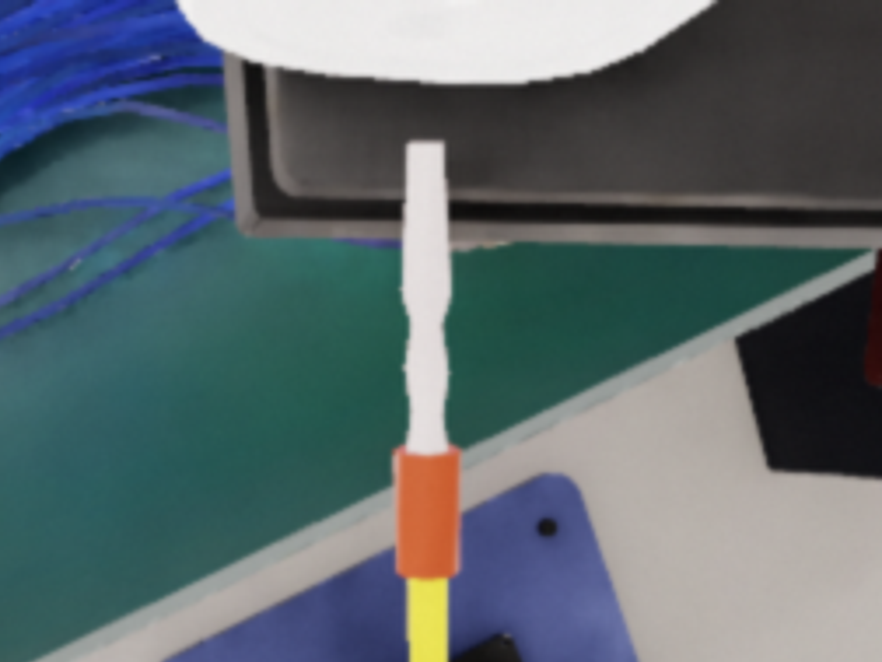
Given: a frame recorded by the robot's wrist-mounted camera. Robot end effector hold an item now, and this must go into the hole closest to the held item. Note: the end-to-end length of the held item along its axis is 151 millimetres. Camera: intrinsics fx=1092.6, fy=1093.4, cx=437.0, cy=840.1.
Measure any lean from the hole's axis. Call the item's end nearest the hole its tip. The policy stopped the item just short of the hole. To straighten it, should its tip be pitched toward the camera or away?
Its tip should be pitched away from the camera.
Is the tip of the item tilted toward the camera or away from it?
toward
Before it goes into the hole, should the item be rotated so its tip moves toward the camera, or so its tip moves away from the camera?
It should be rotated so its tip moves away from the camera.
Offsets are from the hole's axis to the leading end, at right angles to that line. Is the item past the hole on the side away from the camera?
Yes
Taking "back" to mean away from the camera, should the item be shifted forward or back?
forward
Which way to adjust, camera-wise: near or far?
Near.
